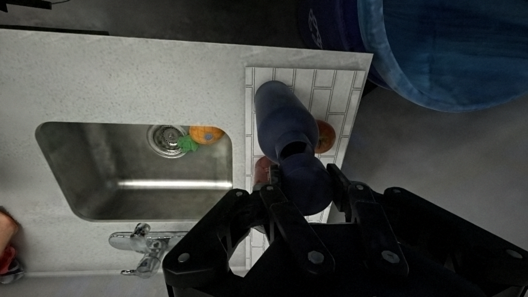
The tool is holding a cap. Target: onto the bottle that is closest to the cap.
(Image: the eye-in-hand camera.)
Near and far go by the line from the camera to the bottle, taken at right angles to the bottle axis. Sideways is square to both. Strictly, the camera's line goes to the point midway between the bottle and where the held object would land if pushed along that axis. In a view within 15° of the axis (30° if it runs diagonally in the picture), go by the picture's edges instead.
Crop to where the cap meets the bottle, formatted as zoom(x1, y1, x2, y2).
zoom(250, 100, 360, 210)
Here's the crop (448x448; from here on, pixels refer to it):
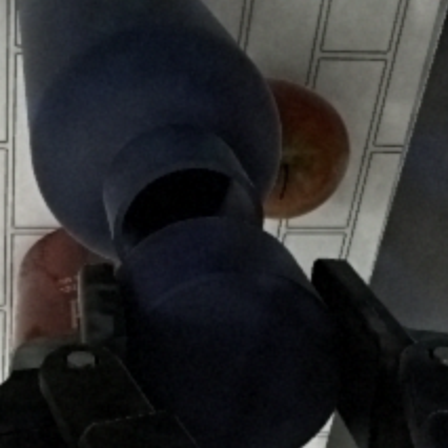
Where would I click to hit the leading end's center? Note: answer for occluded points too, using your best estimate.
(205, 308)
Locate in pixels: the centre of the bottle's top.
(188, 229)
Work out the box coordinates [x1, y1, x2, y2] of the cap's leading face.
[105, 215, 306, 395]
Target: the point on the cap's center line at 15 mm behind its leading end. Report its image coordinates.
(218, 344)
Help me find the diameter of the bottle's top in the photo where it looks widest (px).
154
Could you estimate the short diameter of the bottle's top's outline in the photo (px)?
128
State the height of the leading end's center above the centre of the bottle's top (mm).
28.4
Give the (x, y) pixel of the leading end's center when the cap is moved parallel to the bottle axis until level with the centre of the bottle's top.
(178, 239)
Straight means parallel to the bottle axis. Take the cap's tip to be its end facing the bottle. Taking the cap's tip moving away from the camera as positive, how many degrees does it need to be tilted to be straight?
-9.4°
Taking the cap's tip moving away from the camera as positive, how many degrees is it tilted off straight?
9.4°
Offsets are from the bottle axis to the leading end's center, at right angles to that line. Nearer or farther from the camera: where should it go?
nearer
